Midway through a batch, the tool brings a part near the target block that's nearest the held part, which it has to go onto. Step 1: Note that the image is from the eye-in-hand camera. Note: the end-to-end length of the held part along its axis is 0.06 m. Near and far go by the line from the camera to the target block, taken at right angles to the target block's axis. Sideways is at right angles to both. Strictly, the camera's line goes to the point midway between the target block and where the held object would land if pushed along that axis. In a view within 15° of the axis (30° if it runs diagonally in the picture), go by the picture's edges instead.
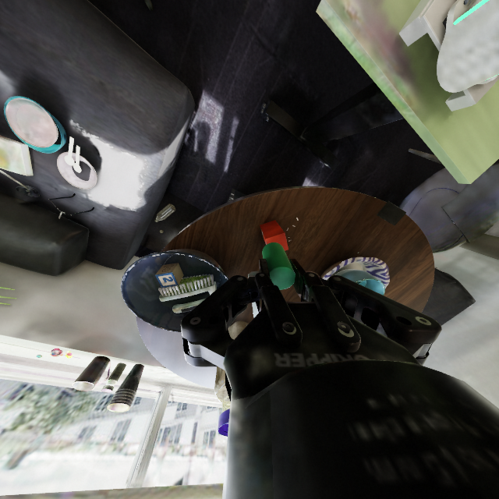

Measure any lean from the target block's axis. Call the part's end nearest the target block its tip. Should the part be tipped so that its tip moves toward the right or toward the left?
Its tip should move toward the left.
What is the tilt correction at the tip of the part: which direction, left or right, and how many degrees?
Left, 3.3°
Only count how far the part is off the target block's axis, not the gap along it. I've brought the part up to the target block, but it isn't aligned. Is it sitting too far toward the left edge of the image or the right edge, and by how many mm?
The left edge, 9.7 mm
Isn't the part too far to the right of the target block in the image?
No
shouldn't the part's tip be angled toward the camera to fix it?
yes
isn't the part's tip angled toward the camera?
no
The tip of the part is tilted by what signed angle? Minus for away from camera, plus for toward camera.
-3.1°
